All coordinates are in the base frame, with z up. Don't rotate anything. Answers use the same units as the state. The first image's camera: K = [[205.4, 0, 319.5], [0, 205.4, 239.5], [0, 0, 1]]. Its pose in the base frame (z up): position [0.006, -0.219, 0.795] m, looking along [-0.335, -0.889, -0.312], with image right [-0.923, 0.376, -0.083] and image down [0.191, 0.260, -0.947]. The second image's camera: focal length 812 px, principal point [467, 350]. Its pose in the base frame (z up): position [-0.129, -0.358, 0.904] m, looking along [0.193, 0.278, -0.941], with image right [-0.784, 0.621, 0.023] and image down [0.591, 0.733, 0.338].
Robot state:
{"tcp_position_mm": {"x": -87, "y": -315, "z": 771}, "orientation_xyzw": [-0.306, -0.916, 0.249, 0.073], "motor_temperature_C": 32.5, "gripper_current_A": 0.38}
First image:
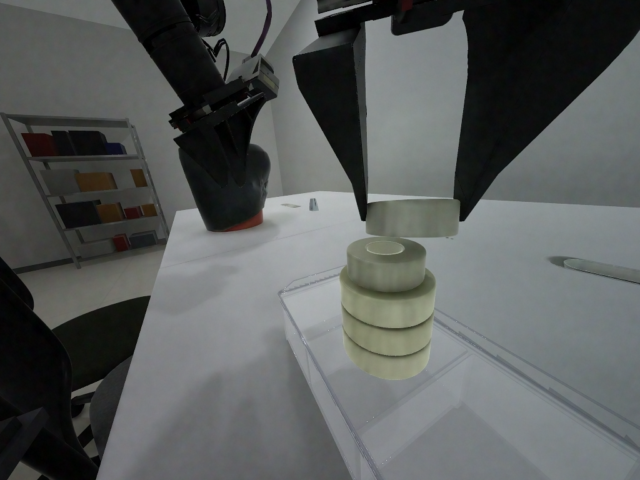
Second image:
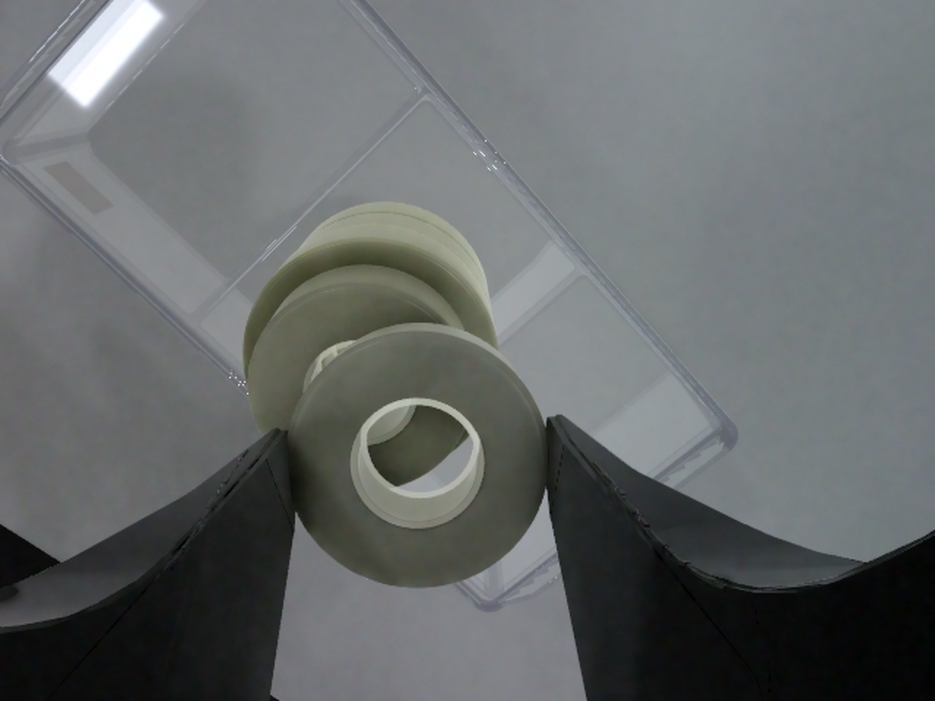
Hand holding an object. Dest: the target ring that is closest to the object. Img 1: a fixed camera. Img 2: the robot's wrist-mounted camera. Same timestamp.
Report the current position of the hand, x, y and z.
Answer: {"x": -87, "y": -315, "z": 771}
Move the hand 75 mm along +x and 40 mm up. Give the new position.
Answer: {"x": -12, "y": -315, "z": 811}
